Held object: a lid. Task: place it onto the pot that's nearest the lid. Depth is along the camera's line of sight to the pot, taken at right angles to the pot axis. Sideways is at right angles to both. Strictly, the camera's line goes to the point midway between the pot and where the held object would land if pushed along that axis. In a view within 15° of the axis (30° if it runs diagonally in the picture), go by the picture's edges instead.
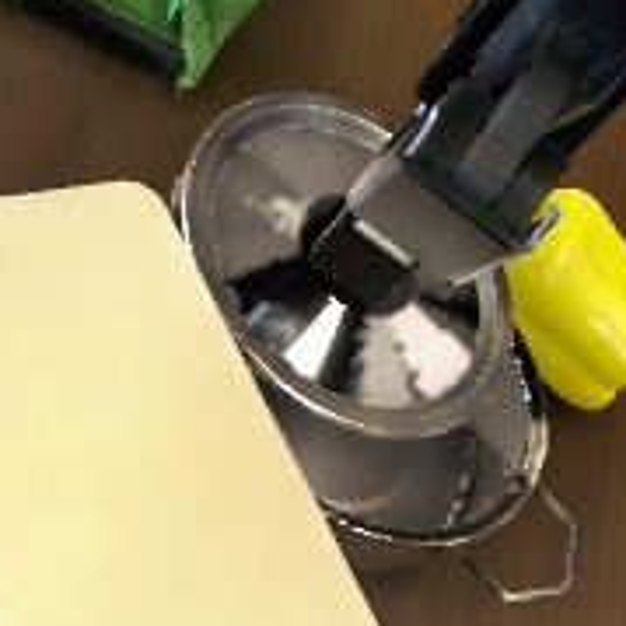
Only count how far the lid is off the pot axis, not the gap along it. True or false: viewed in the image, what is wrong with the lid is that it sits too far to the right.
False
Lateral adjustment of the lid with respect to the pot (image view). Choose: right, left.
Right
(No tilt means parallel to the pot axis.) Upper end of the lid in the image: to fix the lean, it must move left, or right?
left
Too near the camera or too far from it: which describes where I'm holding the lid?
Too far from it.
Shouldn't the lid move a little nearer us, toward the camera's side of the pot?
Yes
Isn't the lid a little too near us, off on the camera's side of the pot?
No
